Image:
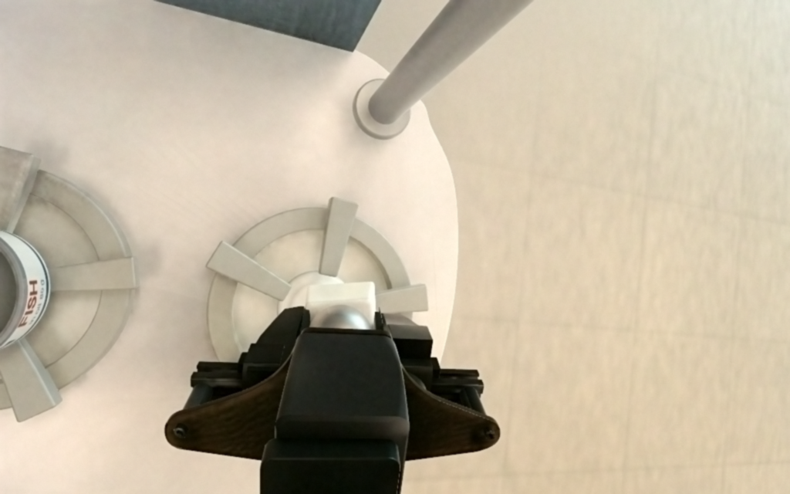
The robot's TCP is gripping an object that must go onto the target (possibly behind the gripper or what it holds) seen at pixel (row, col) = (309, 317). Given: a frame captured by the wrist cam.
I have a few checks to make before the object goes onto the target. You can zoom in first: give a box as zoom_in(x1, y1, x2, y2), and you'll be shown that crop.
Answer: zoom_in(260, 230, 400, 370)
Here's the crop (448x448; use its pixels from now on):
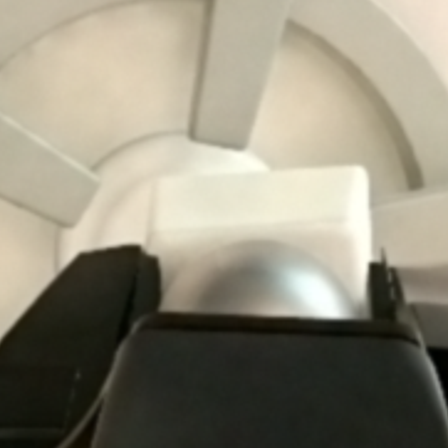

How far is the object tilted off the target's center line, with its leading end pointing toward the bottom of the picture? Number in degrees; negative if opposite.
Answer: 1

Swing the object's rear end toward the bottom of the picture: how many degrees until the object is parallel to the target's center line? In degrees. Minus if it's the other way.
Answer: 1

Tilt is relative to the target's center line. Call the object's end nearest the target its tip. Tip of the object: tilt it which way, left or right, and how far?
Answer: 12° to the left

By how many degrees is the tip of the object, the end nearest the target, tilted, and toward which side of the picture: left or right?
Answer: 12° to the right

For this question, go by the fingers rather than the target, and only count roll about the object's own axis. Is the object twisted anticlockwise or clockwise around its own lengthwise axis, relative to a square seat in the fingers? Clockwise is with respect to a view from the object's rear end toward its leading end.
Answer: anticlockwise

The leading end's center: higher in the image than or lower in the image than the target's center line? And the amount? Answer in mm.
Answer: higher, 1.3 mm

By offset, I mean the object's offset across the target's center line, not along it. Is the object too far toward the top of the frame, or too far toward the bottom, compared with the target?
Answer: Too far toward the top
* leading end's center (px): (264, 279)
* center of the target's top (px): (183, 255)
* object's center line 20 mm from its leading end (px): (262, 294)
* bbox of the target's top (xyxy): [94, 167, 270, 342]
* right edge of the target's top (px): (270, 251)
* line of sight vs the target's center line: 11 degrees

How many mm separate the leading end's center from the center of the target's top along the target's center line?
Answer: Hard to tell when looking along the axis: roughly 23 to 53 mm. A side view would settle it.
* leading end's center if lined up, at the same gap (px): (227, 289)
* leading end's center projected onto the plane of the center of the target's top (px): (215, 247)
